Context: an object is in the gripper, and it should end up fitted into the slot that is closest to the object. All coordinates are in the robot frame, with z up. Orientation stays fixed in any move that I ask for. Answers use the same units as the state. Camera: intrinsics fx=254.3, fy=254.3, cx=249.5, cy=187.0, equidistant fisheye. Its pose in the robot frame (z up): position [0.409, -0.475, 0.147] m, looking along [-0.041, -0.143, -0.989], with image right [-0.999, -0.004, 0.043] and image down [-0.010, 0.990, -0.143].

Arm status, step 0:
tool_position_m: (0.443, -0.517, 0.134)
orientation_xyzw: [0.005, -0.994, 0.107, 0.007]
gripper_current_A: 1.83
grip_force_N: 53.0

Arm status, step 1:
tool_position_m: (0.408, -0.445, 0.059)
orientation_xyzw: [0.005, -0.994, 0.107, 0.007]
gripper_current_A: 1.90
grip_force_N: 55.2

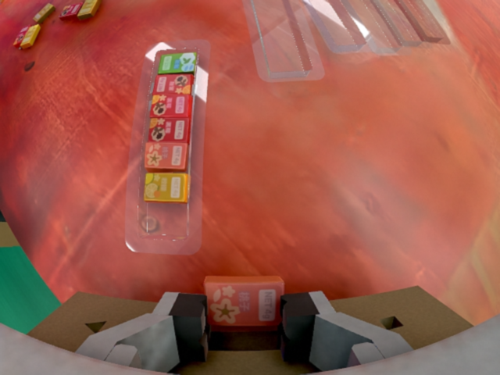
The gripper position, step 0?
(0.443, -0.517, 0.134)
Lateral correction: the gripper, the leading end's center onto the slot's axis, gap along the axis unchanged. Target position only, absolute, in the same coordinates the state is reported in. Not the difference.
(0.408, -0.445, 0.059)
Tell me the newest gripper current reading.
1.90 A
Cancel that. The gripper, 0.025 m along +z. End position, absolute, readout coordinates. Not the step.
(0.408, -0.445, 0.084)
